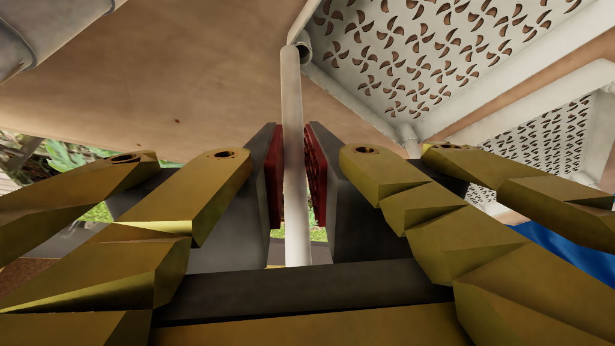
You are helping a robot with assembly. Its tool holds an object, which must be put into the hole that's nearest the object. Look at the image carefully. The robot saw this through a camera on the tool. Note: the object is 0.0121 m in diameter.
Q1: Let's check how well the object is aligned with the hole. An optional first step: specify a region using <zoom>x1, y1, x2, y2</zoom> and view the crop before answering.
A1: <zoom>240, 0, 340, 100</zoom>
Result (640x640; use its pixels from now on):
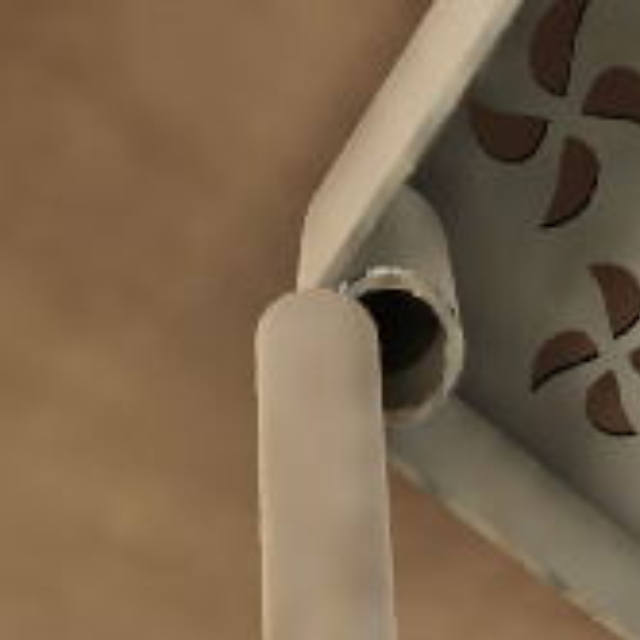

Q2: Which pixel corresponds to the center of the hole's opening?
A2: [388, 353]

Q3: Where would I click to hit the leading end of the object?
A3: [317, 339]

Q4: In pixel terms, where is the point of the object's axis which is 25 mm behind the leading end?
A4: [326, 546]

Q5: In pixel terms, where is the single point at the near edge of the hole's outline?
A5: [385, 289]

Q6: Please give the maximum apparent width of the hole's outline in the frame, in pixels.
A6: 123 px

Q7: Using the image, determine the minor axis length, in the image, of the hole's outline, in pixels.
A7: 115 px

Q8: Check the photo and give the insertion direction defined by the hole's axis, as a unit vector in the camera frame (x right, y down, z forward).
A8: [-0.06, -0.81, 0.59]

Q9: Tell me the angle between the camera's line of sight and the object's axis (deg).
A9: 43°

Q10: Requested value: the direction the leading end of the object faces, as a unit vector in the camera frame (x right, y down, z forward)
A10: [-0.06, -0.96, 0.29]

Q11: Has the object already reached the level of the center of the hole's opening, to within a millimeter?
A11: No

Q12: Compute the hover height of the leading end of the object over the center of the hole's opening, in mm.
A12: 7.6 mm

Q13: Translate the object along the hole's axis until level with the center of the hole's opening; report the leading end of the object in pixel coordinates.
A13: [316, 306]

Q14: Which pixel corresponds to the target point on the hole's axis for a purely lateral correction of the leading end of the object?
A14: [391, 387]

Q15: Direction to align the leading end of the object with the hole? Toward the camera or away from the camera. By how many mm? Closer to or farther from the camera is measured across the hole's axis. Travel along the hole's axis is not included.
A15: Away, 4.9 mm

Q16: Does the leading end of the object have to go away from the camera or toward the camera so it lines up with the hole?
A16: Away

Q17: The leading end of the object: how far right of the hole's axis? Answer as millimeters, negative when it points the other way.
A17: -7.2

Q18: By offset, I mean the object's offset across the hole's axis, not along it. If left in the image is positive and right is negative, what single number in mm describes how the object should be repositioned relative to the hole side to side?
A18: -7.2 mm

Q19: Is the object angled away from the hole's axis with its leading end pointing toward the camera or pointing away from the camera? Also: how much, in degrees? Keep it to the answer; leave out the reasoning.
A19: Toward, 20°

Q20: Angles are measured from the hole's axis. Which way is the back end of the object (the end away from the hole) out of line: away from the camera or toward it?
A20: Away from the camera
